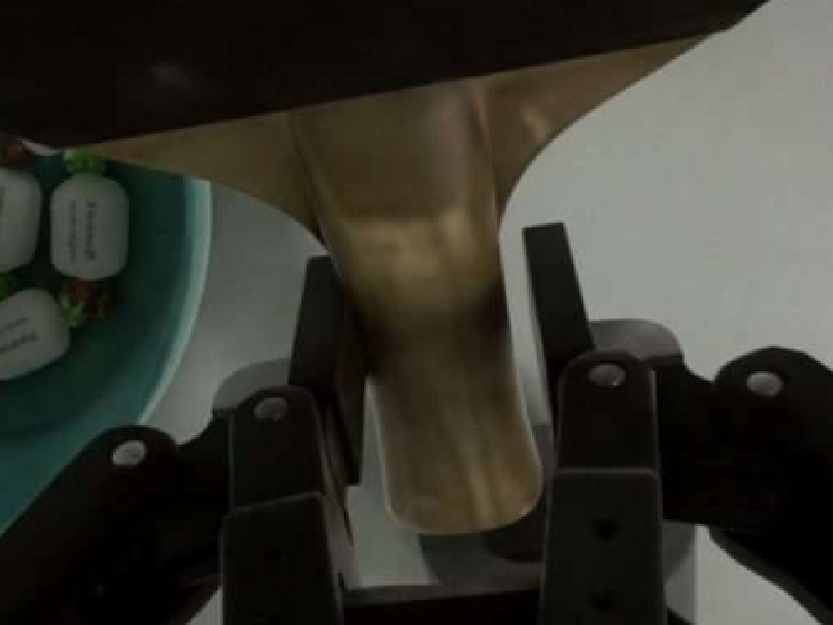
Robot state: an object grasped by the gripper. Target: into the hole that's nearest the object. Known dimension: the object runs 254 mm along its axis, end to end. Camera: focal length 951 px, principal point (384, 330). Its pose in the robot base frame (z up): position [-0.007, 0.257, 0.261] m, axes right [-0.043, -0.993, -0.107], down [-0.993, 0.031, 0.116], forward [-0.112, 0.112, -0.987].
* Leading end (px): (462, 482)
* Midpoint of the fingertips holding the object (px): (440, 288)
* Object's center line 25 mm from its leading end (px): (448, 409)
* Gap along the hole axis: 13.1 mm
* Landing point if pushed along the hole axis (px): (470, 526)

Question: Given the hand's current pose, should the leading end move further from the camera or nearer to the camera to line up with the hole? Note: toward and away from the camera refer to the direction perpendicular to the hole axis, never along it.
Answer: Further

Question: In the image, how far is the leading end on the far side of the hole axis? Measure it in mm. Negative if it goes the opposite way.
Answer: -1.7

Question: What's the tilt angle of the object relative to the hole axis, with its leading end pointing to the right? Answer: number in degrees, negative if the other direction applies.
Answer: 0

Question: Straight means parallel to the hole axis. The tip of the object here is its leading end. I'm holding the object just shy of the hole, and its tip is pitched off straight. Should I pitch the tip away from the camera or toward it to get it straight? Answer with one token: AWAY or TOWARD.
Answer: TOWARD

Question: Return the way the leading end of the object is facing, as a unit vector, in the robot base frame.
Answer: [-0.76, -0.07, -0.64]

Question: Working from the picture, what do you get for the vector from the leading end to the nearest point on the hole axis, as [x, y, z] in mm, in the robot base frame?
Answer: [2.8, -18.0, -1.9]

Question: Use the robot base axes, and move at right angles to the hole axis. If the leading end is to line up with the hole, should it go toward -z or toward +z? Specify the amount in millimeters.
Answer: -z, 1.9 mm

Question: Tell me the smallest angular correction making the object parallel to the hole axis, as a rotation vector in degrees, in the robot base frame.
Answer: [-1, 13, 0]
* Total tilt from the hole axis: 13°
